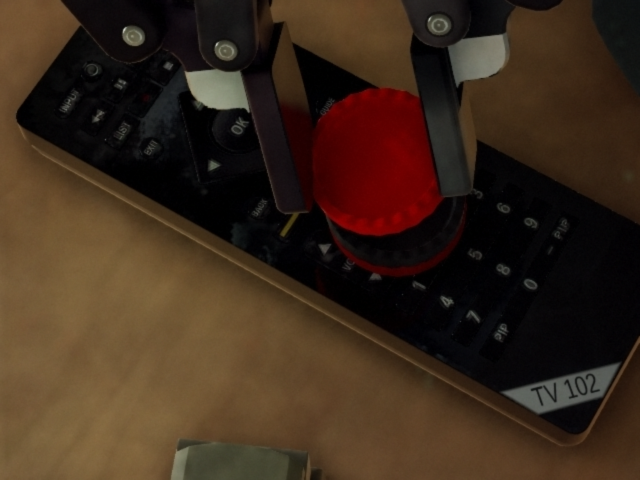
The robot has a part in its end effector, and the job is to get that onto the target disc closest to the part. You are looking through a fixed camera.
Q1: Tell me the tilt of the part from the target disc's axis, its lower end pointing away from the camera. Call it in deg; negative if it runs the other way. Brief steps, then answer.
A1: Lower end at (382, 166)
10 mm back along its center line: (372, 150)
If it were straight, that would be at (382, 147)
The difference has a component of 3.4 px towards the camera
At about 4.16 px/mm, that's 3.4 / 4.16 = 0.8 mm
Its top leans asin(0.8 / 10) = 5° that way, so its lower end points away from the camera
=> 5
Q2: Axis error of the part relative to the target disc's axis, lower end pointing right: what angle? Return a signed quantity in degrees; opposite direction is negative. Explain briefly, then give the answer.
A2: Lower end at (382, 166)
10 mm back along its center line: (372, 150)
If it were straight, that would be at (382, 147)
The difference has a component of 9.8 px left
At about 4.59 px/mm, that's 9.8 / 4.59 = 2.1 mm
Its top leans asin(2.1 / 10) = 12° that way, so its lower end points right
=> 12
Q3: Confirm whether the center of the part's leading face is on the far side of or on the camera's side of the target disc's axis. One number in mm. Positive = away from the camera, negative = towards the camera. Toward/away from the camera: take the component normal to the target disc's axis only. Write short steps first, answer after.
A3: Lower end at (382, 166), target disc at (394, 193)
Gap along the axis ≈ 17.5 mm
Pushed straight on, it lands at (381, 197)
Its miss has a component of 4.4 px towards the camera
Scale that way ≈ 3.93 px/mm
Offset = 4.4 / 3.93 = 1.1 mm
=> -1.1
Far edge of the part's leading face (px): (383, 97)
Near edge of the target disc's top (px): (392, 259)
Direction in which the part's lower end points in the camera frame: [0.24, 0.30, 0.92]
